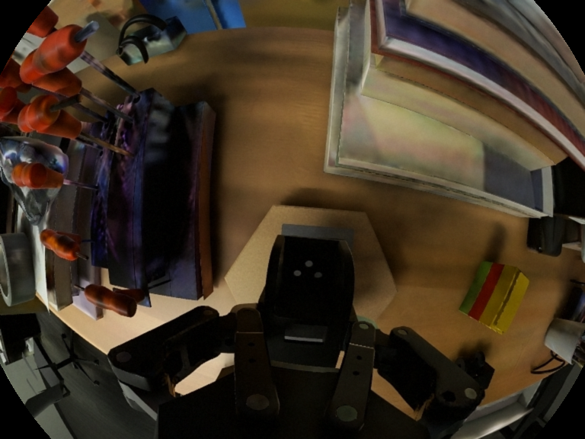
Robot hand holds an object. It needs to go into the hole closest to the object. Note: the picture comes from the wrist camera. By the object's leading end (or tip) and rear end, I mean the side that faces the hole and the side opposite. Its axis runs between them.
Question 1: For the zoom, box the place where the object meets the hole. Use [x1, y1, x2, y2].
[230, 200, 430, 400]
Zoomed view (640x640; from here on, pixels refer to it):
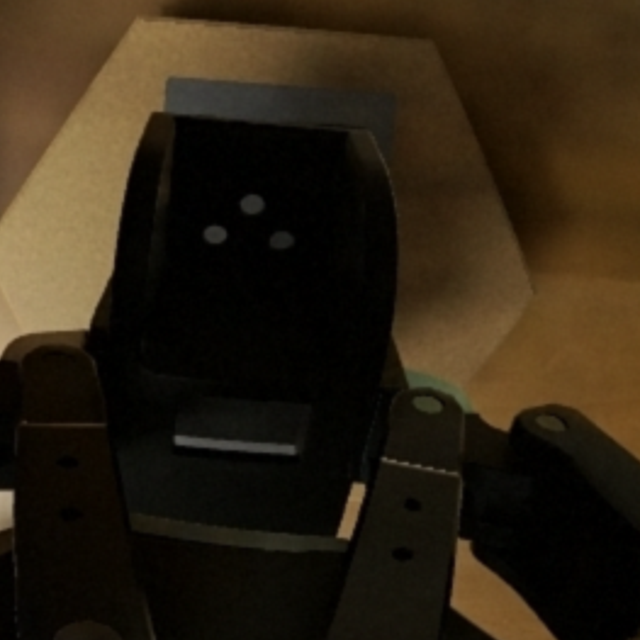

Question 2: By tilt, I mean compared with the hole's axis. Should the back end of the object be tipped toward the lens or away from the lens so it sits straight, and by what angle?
Toward the lens, 13°

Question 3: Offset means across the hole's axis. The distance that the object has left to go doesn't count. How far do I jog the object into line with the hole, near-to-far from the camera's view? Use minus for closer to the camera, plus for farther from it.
+5 mm

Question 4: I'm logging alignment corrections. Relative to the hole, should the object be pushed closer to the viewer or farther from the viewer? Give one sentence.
It should be pushed farther from the viewer.

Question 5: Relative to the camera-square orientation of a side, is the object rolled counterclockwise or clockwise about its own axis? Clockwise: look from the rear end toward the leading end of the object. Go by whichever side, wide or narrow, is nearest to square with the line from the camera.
clockwise

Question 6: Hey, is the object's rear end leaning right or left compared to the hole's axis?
left

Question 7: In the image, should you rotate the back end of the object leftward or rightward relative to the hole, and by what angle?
Rightward, 2°

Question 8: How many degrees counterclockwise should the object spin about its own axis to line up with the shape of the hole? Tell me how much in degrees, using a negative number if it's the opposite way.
1

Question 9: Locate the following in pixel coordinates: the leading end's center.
[240, 296]

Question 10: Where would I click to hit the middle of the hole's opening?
[264, 282]

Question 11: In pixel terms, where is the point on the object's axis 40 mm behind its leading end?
[235, 411]

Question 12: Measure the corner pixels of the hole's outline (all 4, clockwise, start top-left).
[183, 112], [374, 127], [335, 431], [158, 418]

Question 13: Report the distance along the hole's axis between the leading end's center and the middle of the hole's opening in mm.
29 mm

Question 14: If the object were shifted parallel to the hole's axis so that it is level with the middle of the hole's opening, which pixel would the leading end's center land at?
[241, 263]

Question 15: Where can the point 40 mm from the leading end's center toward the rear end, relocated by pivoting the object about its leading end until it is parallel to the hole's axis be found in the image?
[240, 365]

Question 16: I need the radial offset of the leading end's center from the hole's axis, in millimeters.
8 mm
